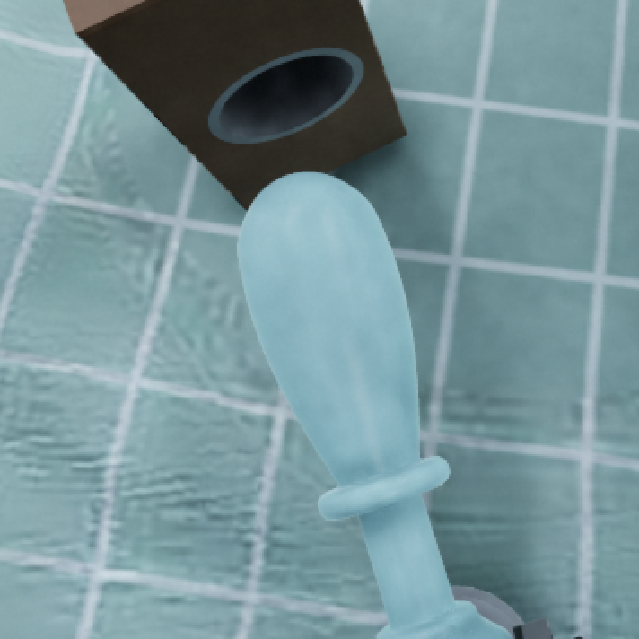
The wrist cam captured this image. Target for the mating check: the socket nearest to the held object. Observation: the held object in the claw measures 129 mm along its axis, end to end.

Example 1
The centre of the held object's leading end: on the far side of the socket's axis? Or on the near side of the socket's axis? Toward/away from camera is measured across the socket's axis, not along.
near side

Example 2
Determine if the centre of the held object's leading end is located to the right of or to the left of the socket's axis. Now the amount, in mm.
6.4 mm left

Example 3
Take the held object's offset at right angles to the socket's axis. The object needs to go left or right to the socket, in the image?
Right

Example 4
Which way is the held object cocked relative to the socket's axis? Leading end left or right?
right

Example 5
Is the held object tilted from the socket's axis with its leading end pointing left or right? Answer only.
right

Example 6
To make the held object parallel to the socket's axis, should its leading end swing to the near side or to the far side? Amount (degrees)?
8 degrees to the far side
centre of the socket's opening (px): [287, 98]
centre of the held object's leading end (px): [290, 176]
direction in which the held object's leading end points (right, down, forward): [-0.30, -0.93, 0.22]
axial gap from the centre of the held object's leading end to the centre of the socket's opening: 22.5 mm
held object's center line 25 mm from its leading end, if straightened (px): [334, 279]
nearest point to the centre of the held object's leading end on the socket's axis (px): [324, 180]
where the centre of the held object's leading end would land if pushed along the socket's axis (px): [253, 90]
